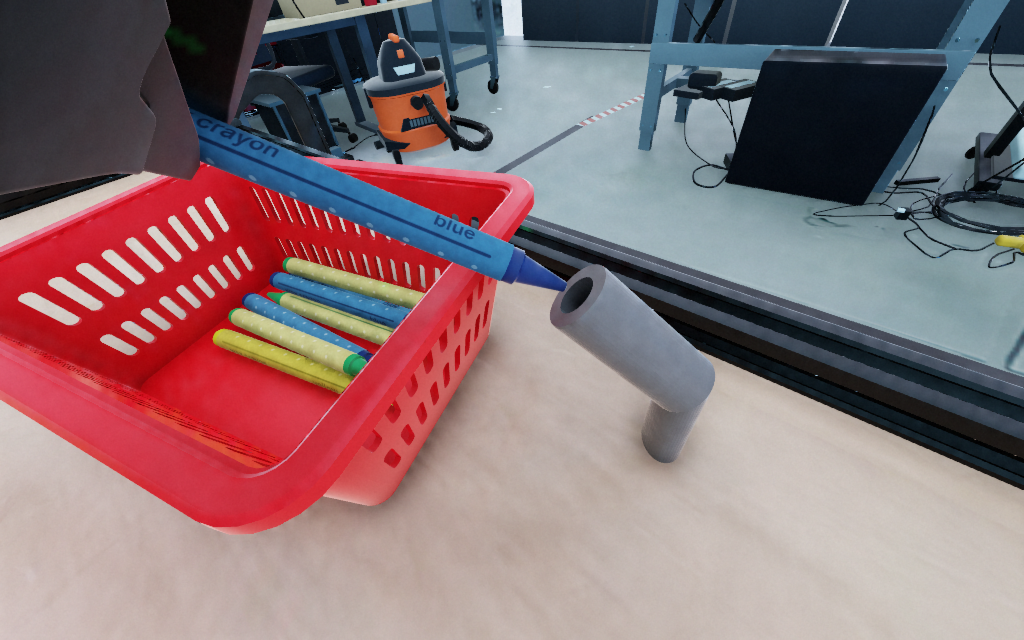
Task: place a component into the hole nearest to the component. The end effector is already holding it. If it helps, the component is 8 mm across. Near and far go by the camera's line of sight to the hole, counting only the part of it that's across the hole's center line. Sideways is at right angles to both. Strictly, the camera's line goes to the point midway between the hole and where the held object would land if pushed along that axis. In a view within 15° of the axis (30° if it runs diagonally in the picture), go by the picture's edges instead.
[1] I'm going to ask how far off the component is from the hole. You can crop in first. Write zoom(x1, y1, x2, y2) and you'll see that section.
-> zoom(420, 160, 600, 340)
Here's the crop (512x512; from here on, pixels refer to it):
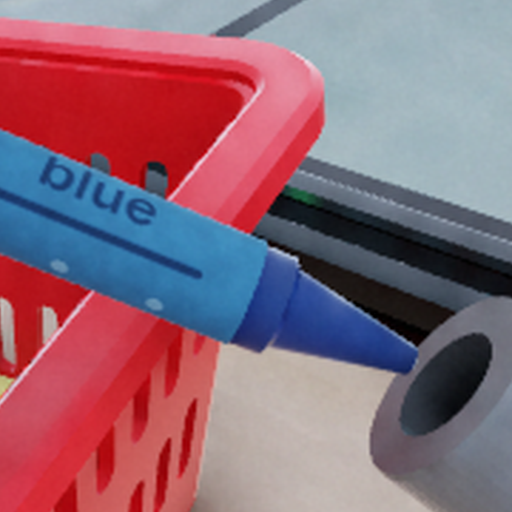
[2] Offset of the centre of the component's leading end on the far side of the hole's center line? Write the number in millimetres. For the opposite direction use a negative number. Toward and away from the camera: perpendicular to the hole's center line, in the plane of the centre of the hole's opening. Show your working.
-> Leading end at (415,363), hole at (444,384)
Gap along the axis ≈ 2.8 mm
Pushed straight in, it lands at (441,384)
Its miss has a component of 2.2 px away from the camera
Scale that way ≈ 5.91 px/mm
Offset = 2.2 / 5.91 = 0.4 mm
=> 0.4
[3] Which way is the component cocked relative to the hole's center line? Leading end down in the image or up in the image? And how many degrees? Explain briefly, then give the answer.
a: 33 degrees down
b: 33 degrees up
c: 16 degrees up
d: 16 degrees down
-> Leading end at (415,363)
30 mm back along its center line: (35,207)
If it were straight, that would be at (92,99)
The difference has a component of 122.6 px down in the image
At about 14.84 px/mm, that's 122.6 / 14.84 = 8.3 mm
Its back end leans asin(8.3 / 30) = 16° that way, so its leading end points up in the image
=> c
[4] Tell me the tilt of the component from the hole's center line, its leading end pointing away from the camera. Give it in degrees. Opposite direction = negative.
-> -7
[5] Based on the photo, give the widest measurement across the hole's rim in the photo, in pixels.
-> 127
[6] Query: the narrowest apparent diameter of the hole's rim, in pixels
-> 57
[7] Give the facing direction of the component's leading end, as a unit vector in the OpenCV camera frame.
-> [0.92, 0.35, 0.20]
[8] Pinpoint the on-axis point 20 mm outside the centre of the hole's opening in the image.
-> (244,220)
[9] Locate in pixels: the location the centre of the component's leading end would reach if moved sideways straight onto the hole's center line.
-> (418,363)
